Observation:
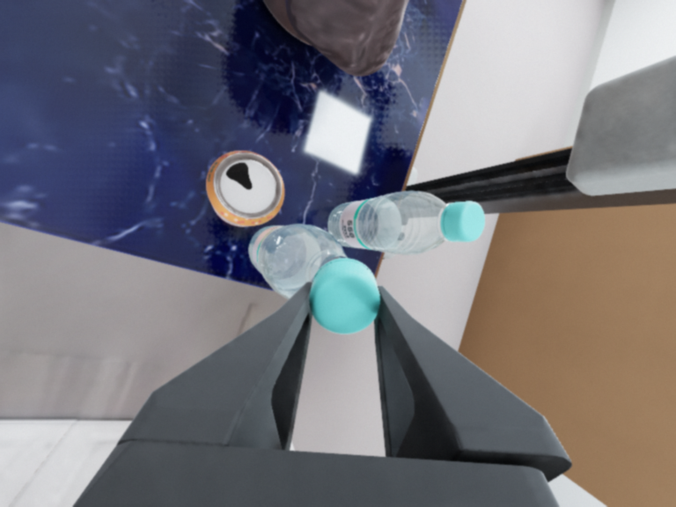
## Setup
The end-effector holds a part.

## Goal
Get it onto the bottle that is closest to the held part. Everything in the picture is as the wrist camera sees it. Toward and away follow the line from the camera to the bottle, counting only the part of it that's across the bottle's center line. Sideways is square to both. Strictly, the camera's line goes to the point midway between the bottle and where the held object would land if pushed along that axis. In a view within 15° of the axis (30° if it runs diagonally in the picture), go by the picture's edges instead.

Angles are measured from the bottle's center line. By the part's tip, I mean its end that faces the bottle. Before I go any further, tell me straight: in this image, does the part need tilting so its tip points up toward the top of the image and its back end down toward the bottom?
No
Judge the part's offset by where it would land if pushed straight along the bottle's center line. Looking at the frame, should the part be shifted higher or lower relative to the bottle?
Higher
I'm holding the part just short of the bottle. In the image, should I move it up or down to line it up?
up
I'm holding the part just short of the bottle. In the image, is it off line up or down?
down
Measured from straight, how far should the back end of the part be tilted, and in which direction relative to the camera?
19.3°, away from the camera
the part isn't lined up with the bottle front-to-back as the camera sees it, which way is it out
forward, toward the camera
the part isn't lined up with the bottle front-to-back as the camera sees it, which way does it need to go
back, away from the camera
